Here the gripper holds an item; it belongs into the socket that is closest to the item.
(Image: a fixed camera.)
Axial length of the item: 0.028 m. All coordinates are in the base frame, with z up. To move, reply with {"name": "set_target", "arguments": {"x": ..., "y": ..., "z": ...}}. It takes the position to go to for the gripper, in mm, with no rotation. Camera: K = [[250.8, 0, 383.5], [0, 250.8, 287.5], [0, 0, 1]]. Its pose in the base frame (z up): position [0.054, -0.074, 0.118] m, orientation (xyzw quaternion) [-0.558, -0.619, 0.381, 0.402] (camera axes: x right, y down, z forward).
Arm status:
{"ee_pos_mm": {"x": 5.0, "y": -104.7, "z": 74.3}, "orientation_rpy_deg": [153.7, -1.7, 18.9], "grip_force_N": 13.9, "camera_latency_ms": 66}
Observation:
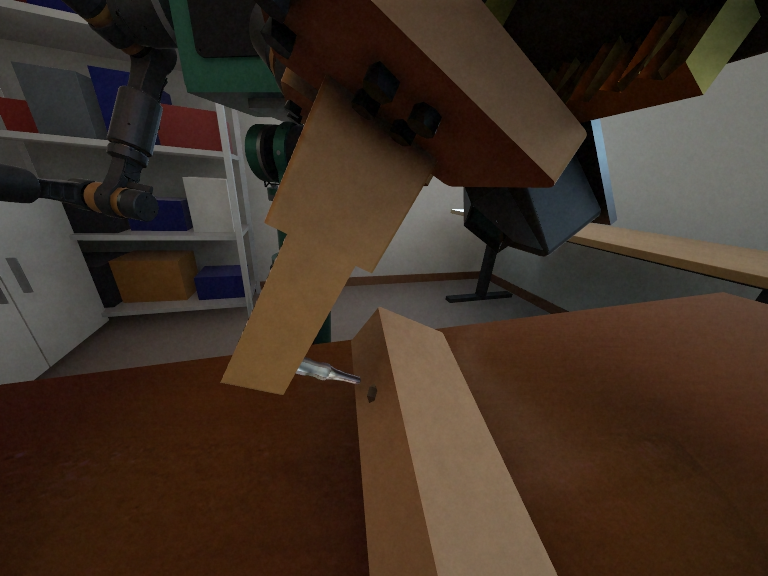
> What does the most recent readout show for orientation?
[153.7, -1.7, 18.9]

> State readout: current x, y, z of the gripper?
{"x": 5.0, "y": -104.7, "z": 74.3}
